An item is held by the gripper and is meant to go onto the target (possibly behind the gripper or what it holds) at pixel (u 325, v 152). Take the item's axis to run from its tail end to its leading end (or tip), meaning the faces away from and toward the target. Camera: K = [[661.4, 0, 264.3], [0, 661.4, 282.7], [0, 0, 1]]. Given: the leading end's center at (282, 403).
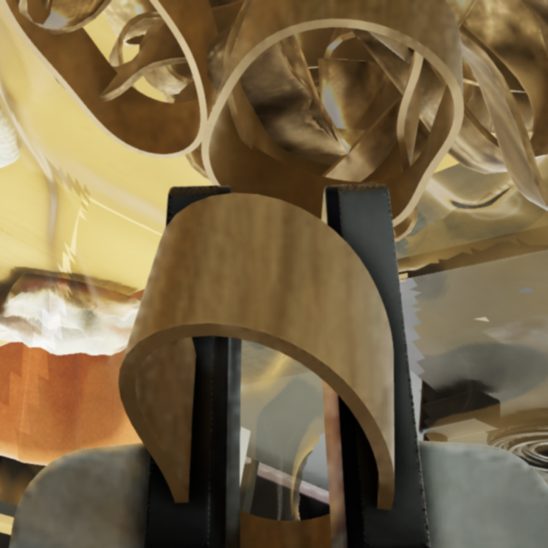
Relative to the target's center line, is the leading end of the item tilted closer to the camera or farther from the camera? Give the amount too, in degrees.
farther, 16°

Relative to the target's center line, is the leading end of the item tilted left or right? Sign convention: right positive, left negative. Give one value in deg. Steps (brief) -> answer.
Leading end at (282, 403)
10 mm back along its center line: (279, 496)
If it were straight, that would be at (265, 504)
The difference has a component of 12.6 px right
At about 10.84 px/mm, that's 12.6 / 10.84 = 1.2 mm
Its tail end leans asin(1.2 / 10) = 7° that way, so its leading end points left
Final answer: -7

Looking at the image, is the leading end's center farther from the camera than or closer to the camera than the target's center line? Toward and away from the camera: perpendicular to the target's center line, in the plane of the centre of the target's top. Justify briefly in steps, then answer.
Leading end at (282, 403), target at (325, 152)
Gap along the axis ≈ 40.1 mm
Pushed straight on, it lands at (332, 111)
Its miss has a component of 42.0 px closer to the camera
Scale that way ≈ 5.07 px/mm
Offset = 42.0 / 5.07 = 8.3 mm
Final answer: closer
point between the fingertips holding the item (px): (278, 236)
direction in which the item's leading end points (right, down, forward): [0.05, -0.72, 0.70]
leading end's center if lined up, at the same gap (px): (277, 427)
